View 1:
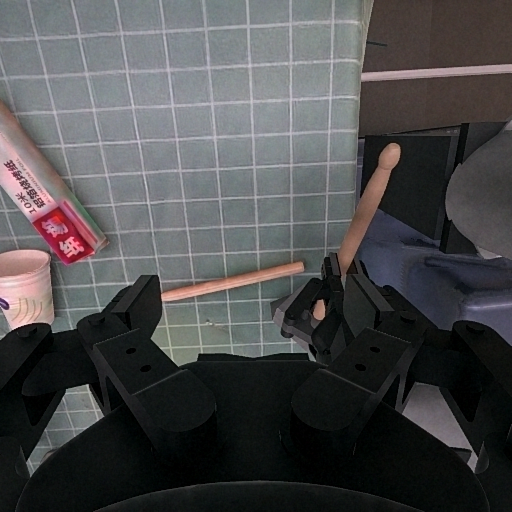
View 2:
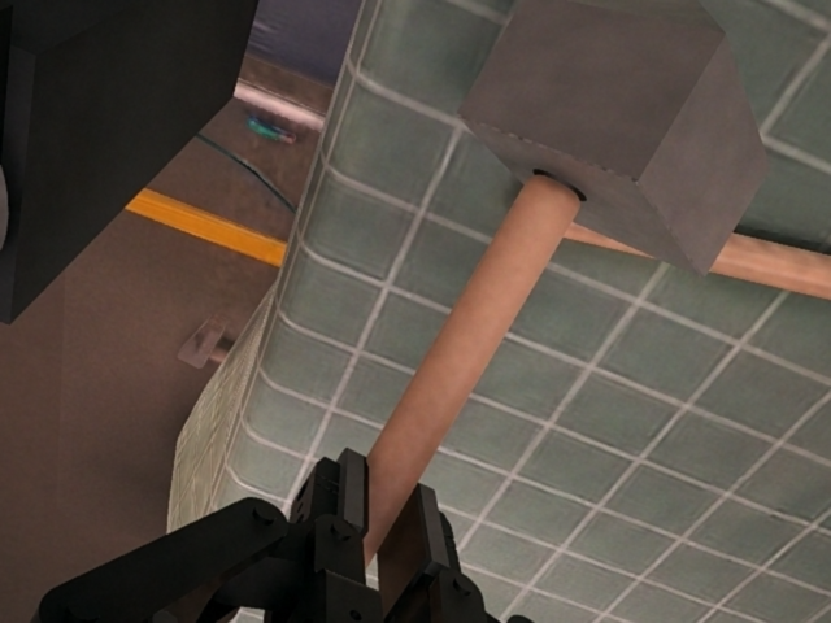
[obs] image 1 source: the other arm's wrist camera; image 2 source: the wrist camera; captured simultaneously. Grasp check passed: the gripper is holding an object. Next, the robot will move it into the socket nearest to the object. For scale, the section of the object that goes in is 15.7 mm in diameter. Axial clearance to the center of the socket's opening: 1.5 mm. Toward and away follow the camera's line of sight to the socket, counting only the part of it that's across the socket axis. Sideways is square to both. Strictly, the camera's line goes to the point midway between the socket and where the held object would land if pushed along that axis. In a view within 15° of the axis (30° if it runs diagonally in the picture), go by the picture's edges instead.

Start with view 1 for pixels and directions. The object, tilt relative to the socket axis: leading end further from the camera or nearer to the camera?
Nearer

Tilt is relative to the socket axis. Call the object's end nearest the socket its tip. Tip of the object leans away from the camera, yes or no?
No

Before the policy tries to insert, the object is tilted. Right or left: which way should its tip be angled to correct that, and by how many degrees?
Left, 4 degrees

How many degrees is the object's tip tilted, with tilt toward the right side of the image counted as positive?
4°

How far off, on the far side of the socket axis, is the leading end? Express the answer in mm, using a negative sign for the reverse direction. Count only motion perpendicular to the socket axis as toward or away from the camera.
-5

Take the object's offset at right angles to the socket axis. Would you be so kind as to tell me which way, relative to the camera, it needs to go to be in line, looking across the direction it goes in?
Away from the camera

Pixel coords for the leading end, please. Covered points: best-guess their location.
(318, 315)

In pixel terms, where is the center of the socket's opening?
(316, 311)

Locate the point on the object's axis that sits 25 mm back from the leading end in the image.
(323, 304)

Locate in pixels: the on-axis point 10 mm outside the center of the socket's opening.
(318, 307)

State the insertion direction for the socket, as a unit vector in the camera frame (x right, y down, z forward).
[-0.12, 0.61, 0.79]

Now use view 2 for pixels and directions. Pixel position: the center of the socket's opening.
(559, 185)

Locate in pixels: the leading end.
(558, 184)

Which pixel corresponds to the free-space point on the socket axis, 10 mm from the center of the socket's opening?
(540, 216)

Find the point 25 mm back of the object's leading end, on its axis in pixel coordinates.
(510, 267)

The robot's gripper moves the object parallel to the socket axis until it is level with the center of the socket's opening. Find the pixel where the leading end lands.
(561, 179)

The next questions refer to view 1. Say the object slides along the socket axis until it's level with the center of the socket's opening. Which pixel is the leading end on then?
(318, 316)
